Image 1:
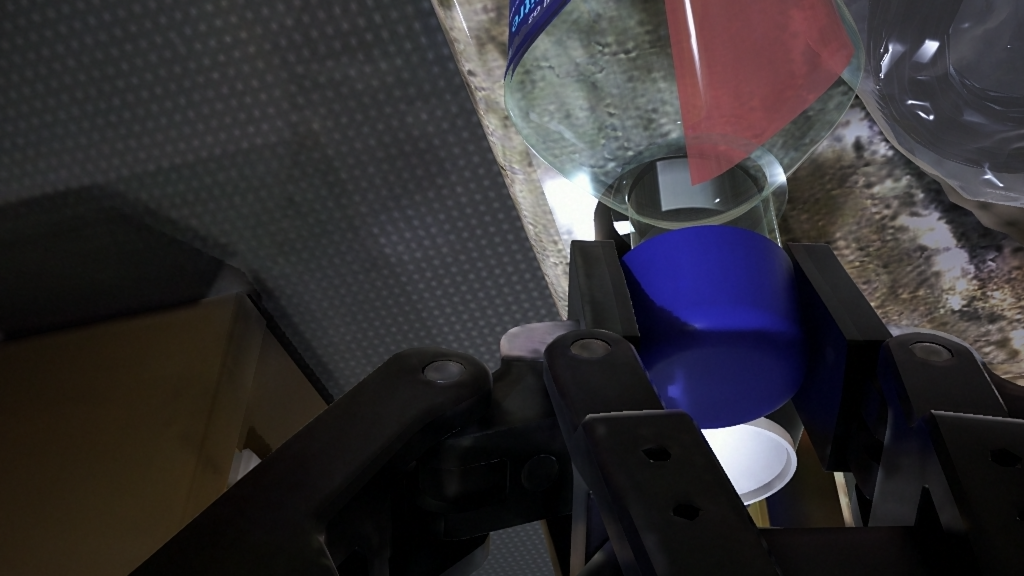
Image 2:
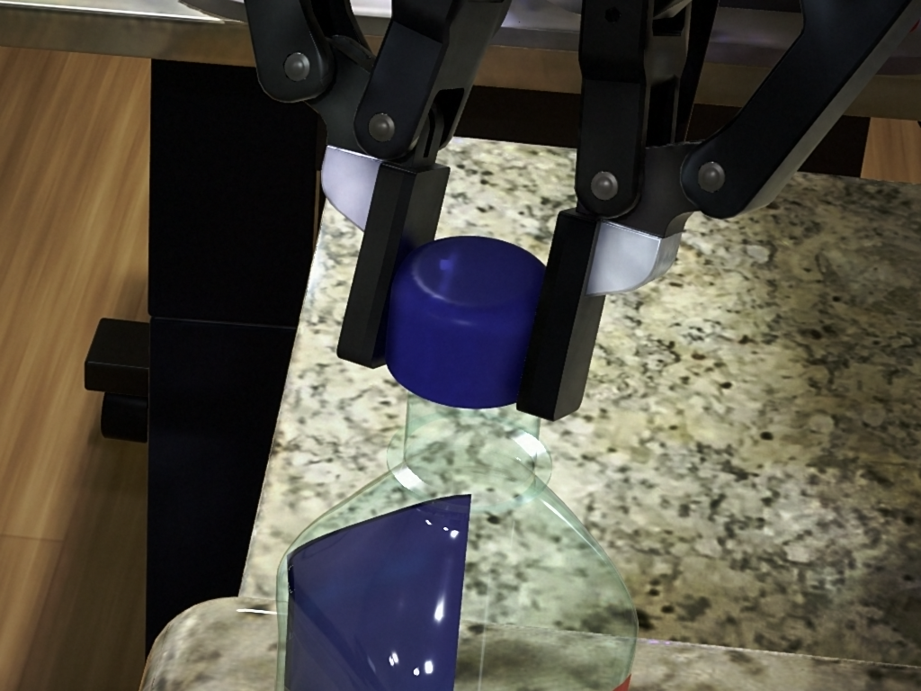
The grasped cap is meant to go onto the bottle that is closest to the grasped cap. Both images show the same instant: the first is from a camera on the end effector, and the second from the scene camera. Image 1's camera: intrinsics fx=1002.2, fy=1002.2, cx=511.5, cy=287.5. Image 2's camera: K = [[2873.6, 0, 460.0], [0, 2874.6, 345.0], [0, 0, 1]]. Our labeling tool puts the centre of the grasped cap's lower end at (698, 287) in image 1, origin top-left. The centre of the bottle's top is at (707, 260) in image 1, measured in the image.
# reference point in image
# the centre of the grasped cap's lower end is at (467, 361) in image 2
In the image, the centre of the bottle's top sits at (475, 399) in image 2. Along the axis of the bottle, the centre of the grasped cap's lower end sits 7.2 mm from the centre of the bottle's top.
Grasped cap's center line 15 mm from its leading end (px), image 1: (709, 361)
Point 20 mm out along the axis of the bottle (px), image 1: (721, 353)
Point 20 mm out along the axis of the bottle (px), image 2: (483, 310)
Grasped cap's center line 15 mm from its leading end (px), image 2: (474, 294)
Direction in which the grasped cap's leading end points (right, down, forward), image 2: [-0.08, 0.82, 0.57]
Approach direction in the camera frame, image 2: [-0.07, 0.83, 0.56]
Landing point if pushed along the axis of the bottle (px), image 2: (465, 392)
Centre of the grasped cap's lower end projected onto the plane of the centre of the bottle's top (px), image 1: (693, 255)

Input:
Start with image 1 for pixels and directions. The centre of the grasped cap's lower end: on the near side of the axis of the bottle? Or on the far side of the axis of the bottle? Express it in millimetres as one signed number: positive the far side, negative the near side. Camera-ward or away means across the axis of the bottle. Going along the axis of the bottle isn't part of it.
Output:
-1.7

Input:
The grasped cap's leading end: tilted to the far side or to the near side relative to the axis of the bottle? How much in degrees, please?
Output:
1° to the near side

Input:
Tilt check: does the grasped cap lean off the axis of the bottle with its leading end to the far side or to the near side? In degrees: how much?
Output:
1° to the near side

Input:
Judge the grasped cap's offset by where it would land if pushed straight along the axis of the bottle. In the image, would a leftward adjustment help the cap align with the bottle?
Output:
No

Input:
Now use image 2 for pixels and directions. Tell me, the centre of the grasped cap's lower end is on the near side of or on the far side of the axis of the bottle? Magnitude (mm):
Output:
1.9 mm to the far side

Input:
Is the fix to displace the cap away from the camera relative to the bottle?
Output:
No
